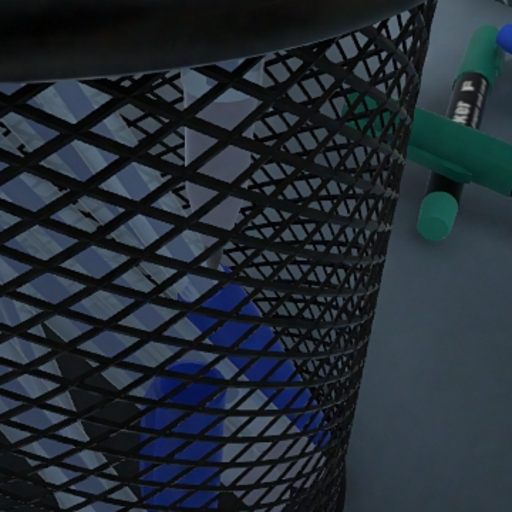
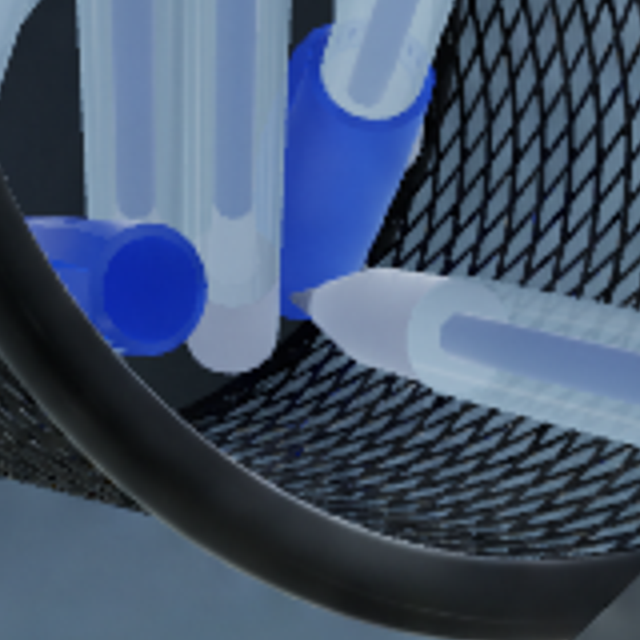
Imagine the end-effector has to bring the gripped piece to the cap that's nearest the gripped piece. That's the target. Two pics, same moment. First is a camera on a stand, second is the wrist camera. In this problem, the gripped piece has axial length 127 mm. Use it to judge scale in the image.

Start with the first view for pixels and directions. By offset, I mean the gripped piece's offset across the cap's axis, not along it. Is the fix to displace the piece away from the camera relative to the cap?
No
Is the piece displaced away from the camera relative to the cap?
Yes
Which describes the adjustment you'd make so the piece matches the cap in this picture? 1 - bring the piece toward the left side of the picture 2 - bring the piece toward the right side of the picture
1
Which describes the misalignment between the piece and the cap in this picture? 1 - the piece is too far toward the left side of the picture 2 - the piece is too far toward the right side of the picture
2
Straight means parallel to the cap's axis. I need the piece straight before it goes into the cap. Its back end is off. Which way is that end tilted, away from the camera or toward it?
Toward the camera.
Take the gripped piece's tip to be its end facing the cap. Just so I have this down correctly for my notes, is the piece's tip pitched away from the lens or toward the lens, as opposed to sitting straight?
Away
